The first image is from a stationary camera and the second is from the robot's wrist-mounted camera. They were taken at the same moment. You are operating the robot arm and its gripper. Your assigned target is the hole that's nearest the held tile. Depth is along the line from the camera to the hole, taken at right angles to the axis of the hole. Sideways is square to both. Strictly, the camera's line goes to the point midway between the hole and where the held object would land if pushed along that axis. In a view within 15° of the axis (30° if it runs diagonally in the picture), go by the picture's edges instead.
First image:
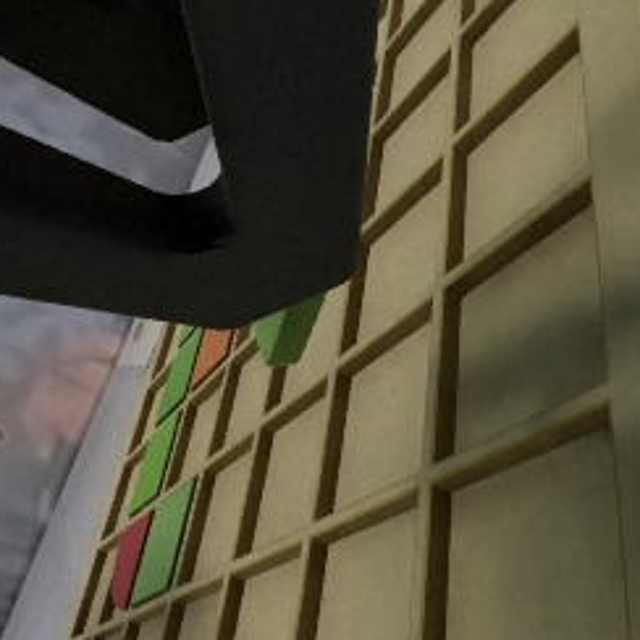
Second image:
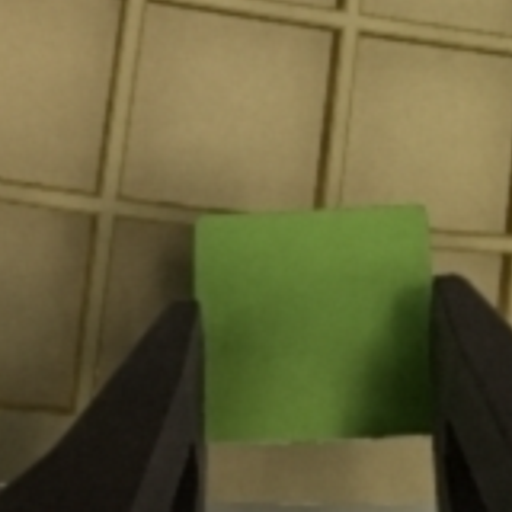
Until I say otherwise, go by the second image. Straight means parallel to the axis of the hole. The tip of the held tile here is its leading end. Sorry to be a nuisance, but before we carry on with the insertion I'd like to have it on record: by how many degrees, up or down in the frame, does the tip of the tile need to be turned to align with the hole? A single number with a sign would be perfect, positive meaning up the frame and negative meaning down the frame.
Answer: +17.0°
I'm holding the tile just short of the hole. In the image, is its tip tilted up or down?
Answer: Down
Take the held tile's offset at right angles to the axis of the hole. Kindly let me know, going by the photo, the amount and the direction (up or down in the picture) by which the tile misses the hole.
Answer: Up, 4.1 mm
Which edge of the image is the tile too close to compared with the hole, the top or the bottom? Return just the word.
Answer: top
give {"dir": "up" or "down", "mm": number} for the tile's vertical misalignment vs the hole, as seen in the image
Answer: {"dir": "up", "mm": 4.1}
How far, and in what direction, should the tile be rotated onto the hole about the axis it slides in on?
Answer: 6.5 degrees clockwise
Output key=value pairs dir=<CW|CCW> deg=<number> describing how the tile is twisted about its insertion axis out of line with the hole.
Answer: dir=CCW deg=6.5
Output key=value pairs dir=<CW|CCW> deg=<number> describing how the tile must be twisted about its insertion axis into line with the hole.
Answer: dir=CW deg=6.5
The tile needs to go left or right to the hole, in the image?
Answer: Left
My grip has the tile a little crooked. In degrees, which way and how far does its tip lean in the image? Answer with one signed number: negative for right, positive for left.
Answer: -21.6°
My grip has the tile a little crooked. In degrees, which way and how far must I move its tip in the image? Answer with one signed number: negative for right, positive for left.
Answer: 21.6°
